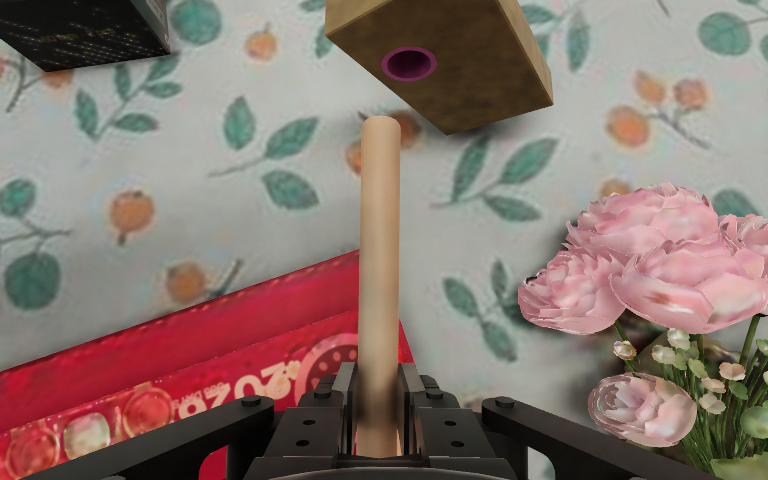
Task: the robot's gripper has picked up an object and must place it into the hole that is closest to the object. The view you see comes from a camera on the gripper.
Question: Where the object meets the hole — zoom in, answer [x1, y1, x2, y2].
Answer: [260, 10, 540, 290]
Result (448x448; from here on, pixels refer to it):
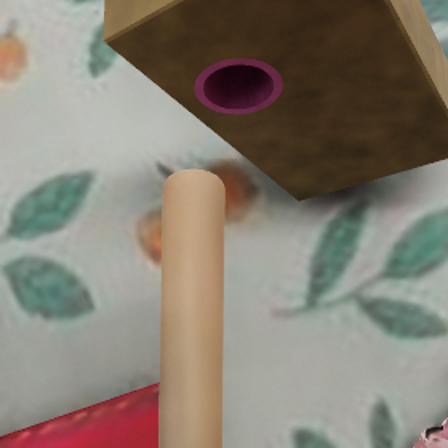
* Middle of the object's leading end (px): (193, 173)
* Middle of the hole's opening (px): (238, 88)
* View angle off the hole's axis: 55°
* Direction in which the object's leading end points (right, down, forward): [0.01, -1.00, 0.06]

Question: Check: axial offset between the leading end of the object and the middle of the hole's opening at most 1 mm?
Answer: No
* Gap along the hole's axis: 31 mm
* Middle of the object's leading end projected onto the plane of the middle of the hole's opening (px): (194, 62)
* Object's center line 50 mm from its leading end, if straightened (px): (192, 371)

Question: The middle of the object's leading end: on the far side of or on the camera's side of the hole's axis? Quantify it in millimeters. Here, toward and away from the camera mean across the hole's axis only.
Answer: Camera's side, 11 mm

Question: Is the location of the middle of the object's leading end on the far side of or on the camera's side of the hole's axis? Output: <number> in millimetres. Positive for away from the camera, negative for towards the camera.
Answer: -11

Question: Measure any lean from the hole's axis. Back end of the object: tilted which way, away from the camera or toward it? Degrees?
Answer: Away from the camera, 7°

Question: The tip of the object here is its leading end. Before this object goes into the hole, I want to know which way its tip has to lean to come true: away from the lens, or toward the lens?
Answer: Away from the lens
